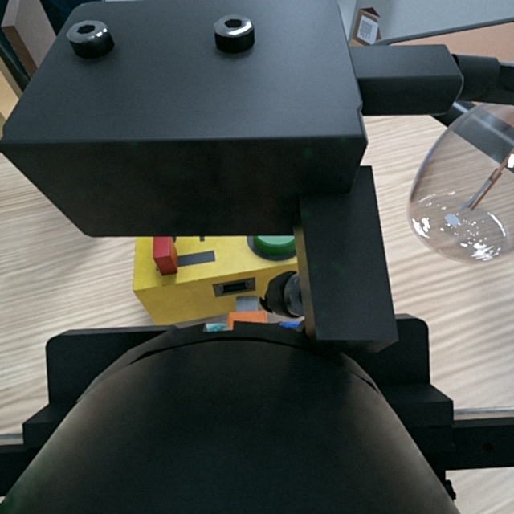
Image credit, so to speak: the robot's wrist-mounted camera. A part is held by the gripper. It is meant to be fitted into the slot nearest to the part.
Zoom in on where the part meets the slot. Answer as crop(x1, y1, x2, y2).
crop(200, 250, 300, 350)
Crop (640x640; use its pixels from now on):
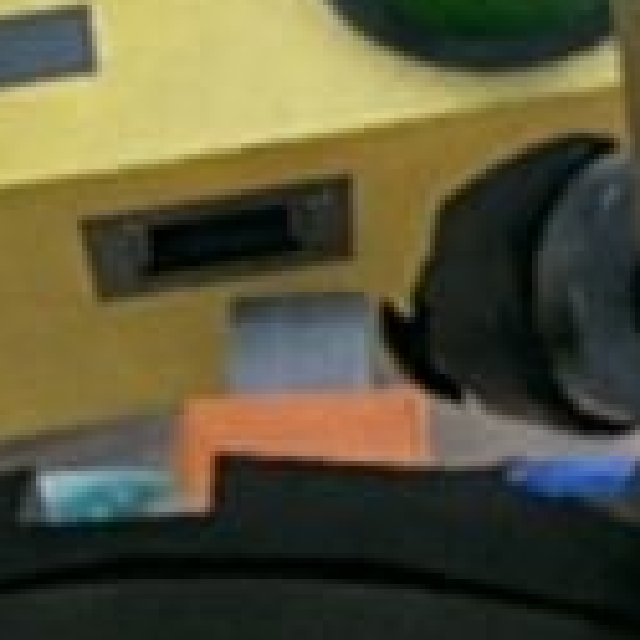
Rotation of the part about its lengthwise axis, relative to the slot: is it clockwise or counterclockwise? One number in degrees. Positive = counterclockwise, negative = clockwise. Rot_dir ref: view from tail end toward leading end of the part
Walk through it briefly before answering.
Across its leading end, its midline runs from [229, 313] to [369, 306]
Matched to the slot, that would run from [229, 314] to [369, 305]
So it's rolled about 1° clockwise
Answer: -1
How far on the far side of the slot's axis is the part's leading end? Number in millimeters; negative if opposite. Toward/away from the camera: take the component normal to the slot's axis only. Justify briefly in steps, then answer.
Leading end at [299, 309], slot at [221, 240]
Gap along the axis ≈ 5.9 mm
Pushed straight in, it lands at [288, 253]
Its miss has a component of 25.6 px away from the camera
Scale that way ≈ 5.68 px/mm
Offset = 25.6 / 5.68 = 4.5 mm
Answer: 4.5
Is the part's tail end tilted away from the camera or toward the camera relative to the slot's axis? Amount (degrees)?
Toward, 19°
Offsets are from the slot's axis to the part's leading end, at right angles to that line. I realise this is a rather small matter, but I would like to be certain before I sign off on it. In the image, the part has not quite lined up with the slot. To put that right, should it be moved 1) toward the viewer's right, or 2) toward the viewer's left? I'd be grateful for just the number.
2
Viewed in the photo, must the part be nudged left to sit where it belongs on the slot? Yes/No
Yes
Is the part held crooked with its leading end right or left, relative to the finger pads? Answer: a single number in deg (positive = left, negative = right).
0
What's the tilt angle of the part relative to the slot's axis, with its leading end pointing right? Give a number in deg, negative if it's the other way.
7
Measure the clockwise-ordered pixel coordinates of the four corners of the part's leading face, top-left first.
[227, 290], [368, 283], [370, 328], [232, 336]
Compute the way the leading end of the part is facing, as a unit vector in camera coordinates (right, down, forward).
[-0.04, -0.57, 0.82]
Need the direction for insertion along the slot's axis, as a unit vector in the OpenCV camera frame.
[-0.19, -0.79, 0.59]
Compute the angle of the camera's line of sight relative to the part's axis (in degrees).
43°
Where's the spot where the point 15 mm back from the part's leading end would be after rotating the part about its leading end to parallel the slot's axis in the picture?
[330, 463]
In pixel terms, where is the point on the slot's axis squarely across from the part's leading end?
[231, 297]
